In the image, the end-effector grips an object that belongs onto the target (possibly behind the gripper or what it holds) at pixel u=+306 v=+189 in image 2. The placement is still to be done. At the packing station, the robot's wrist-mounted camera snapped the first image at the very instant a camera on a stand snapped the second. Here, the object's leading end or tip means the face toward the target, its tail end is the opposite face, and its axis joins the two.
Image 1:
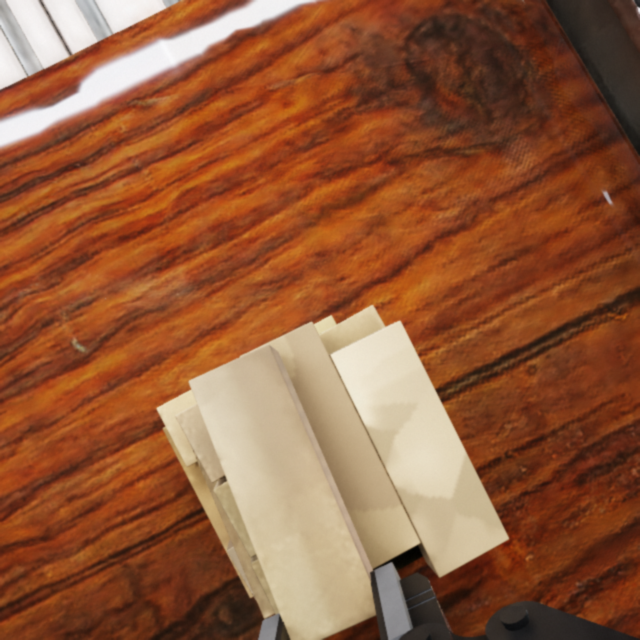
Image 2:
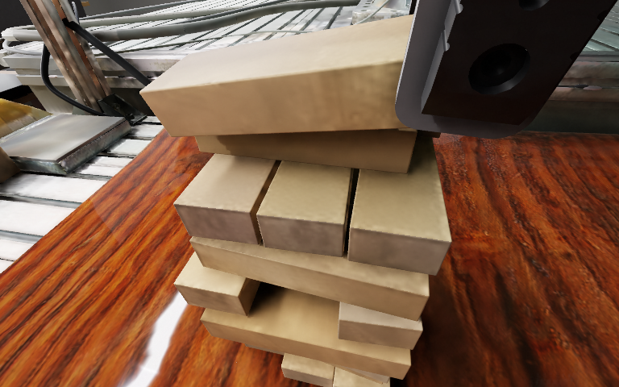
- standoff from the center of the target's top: 21.1 mm
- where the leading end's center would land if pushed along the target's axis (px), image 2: (300, 168)
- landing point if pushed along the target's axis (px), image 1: (287, 473)
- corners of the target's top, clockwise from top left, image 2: (282, 161), (355, 171), (339, 228), (249, 211)
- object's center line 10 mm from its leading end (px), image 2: (284, 73)
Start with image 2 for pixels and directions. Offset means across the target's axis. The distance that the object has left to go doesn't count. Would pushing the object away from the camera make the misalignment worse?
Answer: Yes
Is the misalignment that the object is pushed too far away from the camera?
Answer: Yes
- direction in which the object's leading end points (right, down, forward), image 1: [0.10, 0.18, 0.98]
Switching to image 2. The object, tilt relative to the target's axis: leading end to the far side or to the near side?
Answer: far side
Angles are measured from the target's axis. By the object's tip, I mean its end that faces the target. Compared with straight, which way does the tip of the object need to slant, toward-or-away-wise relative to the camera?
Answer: Toward the camera
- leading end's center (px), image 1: (289, 485)
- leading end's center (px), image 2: (295, 107)
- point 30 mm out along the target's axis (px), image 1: (264, 526)
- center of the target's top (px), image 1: (265, 502)
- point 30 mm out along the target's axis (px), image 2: (299, 90)
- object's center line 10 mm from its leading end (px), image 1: (284, 488)
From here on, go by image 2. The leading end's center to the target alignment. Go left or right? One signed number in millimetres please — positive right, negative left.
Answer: 1.4
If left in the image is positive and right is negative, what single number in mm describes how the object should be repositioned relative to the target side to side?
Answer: -1.4 mm
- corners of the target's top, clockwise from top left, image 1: (211, 482), (285, 448), (317, 522), (243, 557)
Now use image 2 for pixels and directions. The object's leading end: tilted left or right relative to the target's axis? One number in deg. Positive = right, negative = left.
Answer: 11
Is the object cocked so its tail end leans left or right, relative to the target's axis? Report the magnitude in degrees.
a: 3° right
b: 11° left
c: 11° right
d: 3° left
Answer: b
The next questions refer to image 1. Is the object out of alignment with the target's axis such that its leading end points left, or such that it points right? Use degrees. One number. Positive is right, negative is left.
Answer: 11
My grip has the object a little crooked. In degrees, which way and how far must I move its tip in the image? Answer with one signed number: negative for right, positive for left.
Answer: 11°
